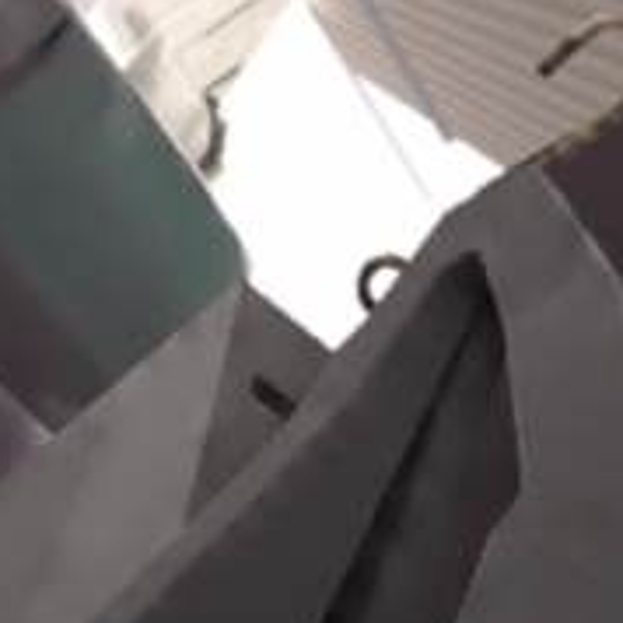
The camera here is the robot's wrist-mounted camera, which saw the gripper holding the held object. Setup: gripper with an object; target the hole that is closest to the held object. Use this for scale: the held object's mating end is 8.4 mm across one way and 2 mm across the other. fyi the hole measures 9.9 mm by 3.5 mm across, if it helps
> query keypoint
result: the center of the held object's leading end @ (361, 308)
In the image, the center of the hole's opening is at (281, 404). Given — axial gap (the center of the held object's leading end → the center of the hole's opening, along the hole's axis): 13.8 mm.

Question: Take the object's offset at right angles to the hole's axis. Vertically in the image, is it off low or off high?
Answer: High
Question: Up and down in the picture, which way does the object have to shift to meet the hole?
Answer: Down
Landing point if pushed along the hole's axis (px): (282, 373)
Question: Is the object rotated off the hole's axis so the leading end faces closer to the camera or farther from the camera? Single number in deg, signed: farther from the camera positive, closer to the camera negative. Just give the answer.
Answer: -7.6
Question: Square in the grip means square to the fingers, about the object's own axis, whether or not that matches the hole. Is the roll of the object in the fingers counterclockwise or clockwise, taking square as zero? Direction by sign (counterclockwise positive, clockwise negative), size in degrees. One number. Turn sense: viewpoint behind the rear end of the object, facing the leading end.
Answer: -23.3
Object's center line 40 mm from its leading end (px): (609, 106)
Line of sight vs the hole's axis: 55.5°
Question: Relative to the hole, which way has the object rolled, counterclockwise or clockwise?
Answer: Clockwise
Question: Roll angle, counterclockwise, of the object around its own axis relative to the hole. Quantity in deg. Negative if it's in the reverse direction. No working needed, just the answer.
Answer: -25.4
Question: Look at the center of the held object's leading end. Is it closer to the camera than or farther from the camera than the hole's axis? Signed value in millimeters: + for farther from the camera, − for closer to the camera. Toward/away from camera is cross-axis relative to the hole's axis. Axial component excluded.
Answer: 3.5
